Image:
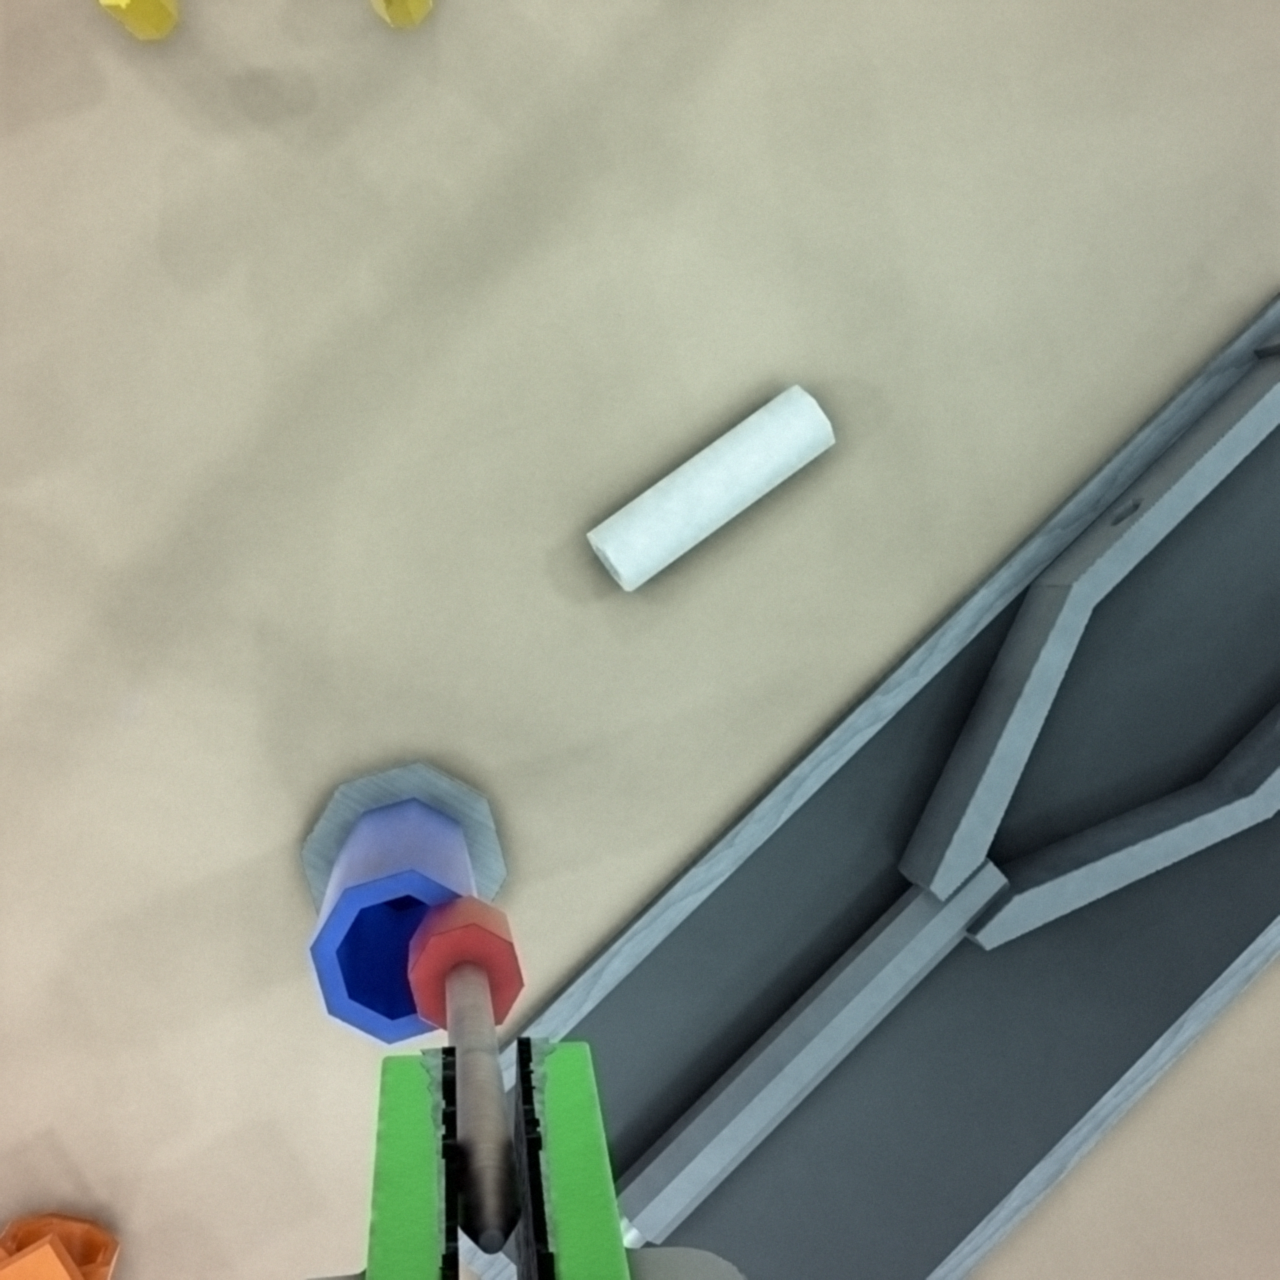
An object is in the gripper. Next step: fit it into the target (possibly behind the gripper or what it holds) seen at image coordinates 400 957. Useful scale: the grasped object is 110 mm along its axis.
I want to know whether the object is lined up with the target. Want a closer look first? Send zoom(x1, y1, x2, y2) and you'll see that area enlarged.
zoom(240, 720, 690, 1170)
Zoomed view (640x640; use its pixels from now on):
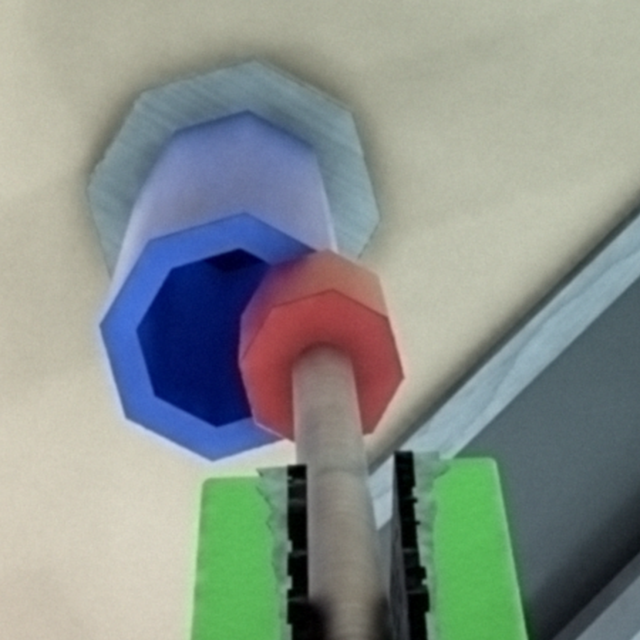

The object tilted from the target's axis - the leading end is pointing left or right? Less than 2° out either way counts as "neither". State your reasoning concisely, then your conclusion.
Leading end at (317, 323)
50 mm back along its center line: (330, 454)
If it were straight, that would be at (333, 460)
The difference has a component of 3.2 px left
At about 9.93 px/mm, that's 3.2 / 9.93 = 0.3 mm
Its back end leans asin(0.3 / 50) = 0° that way
=> neither

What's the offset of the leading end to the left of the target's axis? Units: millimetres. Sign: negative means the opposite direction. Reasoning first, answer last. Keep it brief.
Leading end at (317, 323), target at (228, 337)
Gap along the axis ≈ 0.3 mm
Pushed straight in, it lands at (317, 322)
Its miss has a component of 89.8 px right
Scale that way ≈ 7.93 px/mm
Offset = 89.8 / 7.93 = 11.3 mm
=> -11.3

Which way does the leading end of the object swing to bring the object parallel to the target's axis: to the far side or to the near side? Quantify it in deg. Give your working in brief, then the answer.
Leading end at (317, 323)
50 mm back along its center line: (330, 454)
If it were straight, that would be at (333, 460)
The difference has a component of 6.8 px to the near side
At about 9.65 px/mm, that's 6.8 / 9.65 = 0.7 mm
Its back end leans asin(0.7 / 50) = 1° that way, so its leading end points to the far side
=> near side, 1°

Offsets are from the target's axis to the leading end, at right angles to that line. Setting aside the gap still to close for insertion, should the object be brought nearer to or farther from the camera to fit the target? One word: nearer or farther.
farther

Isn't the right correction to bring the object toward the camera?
No

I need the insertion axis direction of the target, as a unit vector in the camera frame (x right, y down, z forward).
[-0.17, -0.05, 0.98]

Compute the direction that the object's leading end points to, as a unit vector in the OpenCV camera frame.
[-0.16, -0.04, 0.99]
